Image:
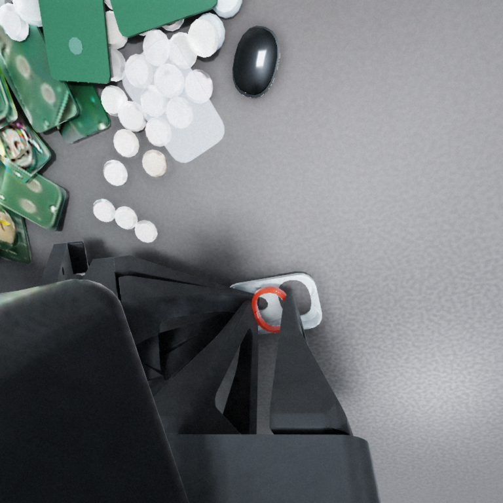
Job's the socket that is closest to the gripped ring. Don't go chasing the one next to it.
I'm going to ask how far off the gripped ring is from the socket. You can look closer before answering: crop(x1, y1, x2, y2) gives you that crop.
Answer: crop(200, 180, 380, 360)
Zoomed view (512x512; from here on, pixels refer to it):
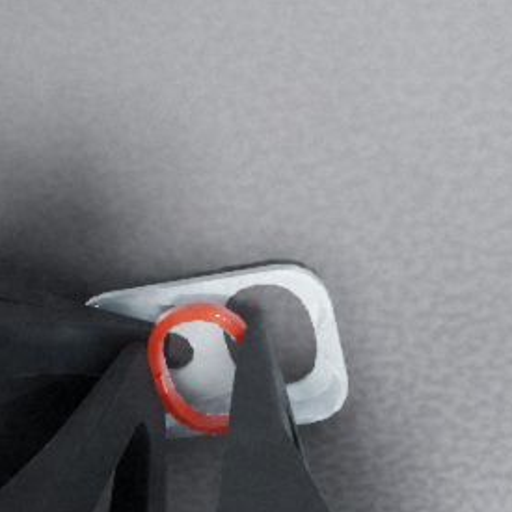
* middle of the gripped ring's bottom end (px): (208, 364)
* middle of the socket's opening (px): (208, 360)
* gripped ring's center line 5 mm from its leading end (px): (204, 378)
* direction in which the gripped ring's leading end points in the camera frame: [0.21, -0.36, 0.91]
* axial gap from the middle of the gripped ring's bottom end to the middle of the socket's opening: 4.7 mm
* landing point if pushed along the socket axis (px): (210, 351)
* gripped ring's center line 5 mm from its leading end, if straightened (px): (205, 379)
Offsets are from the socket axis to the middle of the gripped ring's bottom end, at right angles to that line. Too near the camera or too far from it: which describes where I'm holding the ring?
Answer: Too near the camera.
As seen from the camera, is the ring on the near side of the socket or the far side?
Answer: near
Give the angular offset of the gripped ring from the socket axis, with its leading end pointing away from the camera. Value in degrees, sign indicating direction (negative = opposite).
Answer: +1
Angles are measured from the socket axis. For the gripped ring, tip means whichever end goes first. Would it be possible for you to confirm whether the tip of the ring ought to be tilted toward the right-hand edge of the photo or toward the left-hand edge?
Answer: It ought to be tilted toward the left-hand edge.
